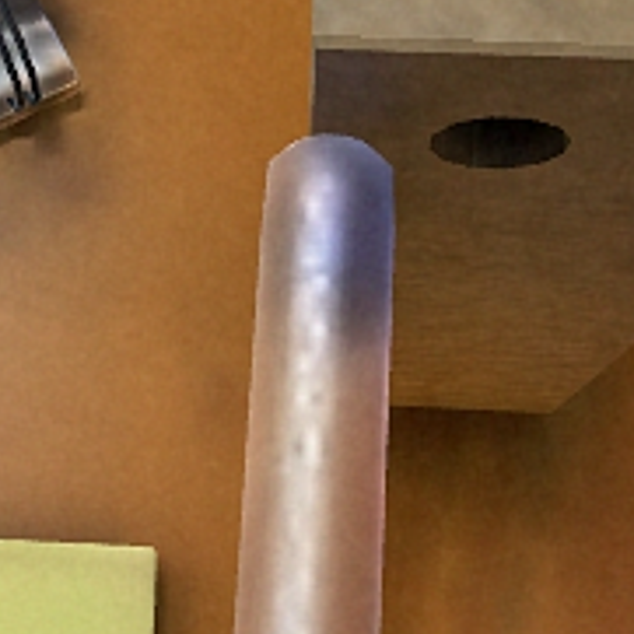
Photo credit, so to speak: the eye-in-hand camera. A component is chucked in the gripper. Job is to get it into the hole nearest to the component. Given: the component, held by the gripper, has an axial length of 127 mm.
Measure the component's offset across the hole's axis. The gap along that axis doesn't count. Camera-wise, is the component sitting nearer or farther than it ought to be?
nearer
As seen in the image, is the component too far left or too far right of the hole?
Too far left
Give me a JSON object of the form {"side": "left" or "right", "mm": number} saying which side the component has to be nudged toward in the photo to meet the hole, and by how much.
{"side": "right", "mm": 9.4}
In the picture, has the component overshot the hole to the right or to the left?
It has overshot to the left.
